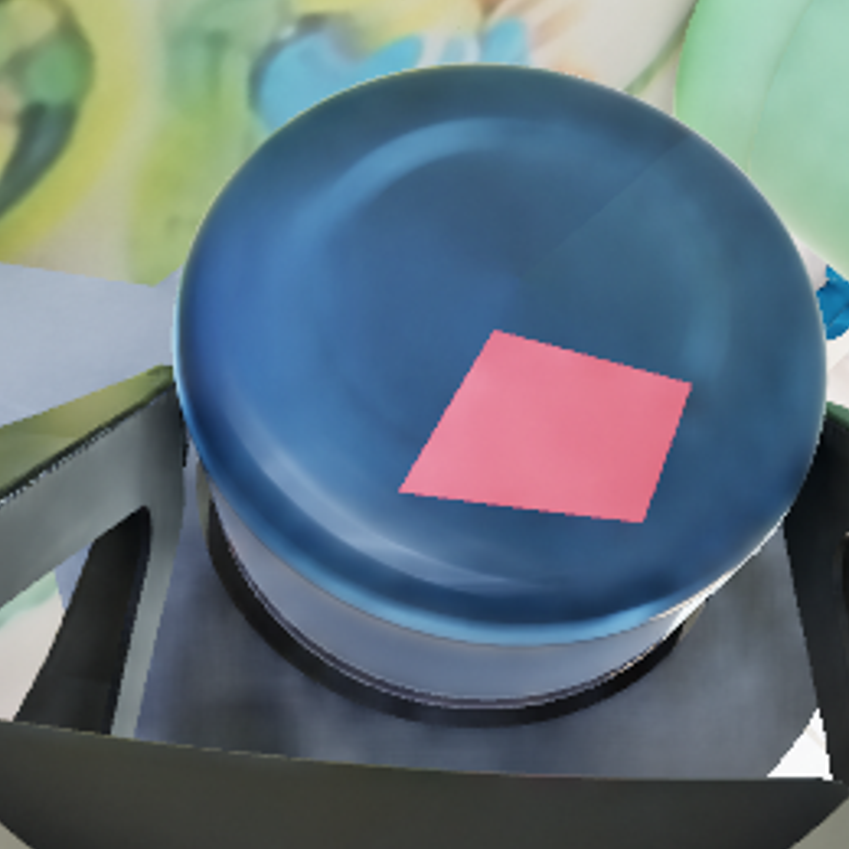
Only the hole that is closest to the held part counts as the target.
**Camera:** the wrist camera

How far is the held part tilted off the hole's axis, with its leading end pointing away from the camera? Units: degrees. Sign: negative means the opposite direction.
8
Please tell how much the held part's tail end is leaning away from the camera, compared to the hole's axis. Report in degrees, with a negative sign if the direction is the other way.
-8
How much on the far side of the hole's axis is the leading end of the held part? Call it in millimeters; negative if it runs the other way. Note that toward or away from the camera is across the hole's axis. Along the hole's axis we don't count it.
-1
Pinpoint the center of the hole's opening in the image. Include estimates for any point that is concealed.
(467, 469)
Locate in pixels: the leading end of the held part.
(476, 449)
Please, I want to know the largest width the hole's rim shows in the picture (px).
534 px
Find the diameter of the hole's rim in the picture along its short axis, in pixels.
449 px
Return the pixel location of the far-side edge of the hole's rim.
(510, 279)
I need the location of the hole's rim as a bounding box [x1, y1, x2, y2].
[197, 273, 725, 728]
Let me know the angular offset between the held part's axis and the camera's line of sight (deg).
26°
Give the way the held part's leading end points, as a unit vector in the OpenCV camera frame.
[-0.15, 0.47, 0.87]
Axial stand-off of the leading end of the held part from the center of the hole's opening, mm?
6 mm
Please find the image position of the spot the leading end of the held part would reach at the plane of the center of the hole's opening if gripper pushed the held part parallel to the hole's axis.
(471, 474)
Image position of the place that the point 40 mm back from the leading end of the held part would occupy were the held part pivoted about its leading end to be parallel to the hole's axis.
(524, 237)
